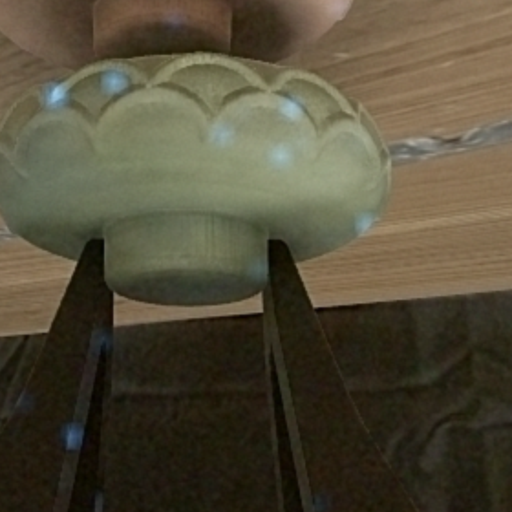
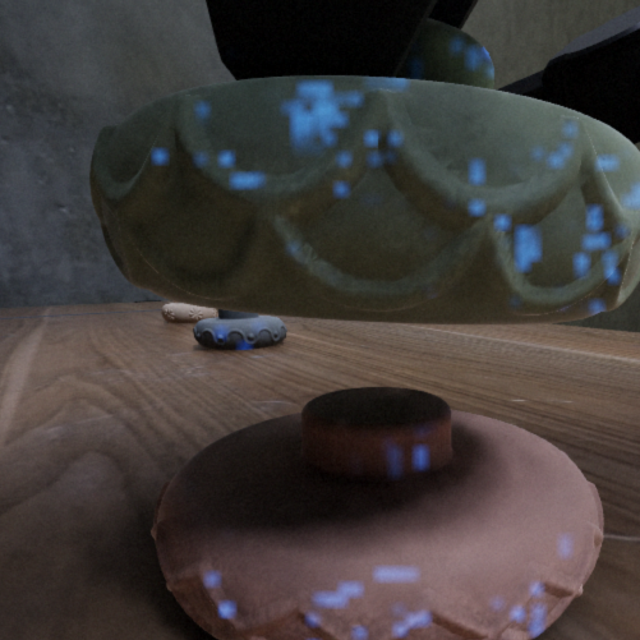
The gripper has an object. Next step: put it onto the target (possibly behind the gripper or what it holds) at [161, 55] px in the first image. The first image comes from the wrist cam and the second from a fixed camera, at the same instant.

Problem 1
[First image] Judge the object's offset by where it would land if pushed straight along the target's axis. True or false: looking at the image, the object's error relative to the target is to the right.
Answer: True
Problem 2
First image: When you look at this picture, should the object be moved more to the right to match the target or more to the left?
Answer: left
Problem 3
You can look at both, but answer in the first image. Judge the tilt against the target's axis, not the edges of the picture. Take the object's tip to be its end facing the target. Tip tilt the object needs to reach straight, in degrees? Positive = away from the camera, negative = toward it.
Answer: -3°
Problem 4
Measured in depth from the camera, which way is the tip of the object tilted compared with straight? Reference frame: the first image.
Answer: Away from the camera
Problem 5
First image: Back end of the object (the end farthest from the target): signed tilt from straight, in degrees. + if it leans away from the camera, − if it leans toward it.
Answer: -3°
